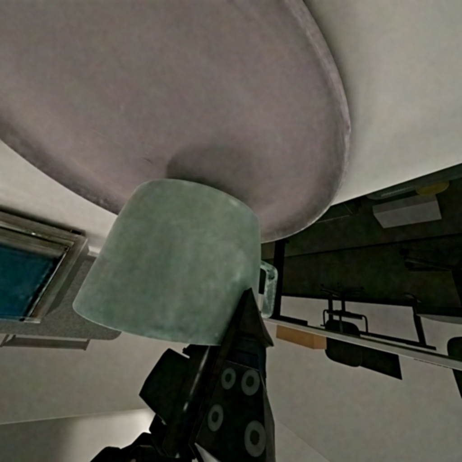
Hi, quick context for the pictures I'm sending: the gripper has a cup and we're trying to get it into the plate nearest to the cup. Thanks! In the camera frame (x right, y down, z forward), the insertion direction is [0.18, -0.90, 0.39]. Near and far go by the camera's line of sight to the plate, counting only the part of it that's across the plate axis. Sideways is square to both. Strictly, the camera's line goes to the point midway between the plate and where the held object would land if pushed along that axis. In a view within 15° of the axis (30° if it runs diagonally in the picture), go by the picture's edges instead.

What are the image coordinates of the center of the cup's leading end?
[200, 212]
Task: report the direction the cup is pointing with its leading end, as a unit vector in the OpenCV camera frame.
[0.20, -0.93, 0.31]
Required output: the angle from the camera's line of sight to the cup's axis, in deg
69 deg
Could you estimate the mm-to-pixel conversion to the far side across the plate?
0.6
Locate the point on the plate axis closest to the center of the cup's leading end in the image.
[167, 201]
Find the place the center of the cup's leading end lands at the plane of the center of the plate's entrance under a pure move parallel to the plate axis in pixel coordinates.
[203, 201]
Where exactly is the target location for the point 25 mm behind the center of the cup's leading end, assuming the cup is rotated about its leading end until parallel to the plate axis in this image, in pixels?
[193, 237]
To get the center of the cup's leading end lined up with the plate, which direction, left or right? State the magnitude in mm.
Left, 30.3 mm
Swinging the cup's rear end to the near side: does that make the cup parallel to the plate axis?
Yes
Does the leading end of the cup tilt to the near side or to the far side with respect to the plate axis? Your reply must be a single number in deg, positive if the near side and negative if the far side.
5
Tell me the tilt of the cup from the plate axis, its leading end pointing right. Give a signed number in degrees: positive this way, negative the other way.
-1
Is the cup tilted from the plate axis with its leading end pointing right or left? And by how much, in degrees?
Left, 1 deg
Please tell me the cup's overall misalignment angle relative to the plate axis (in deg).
5 deg
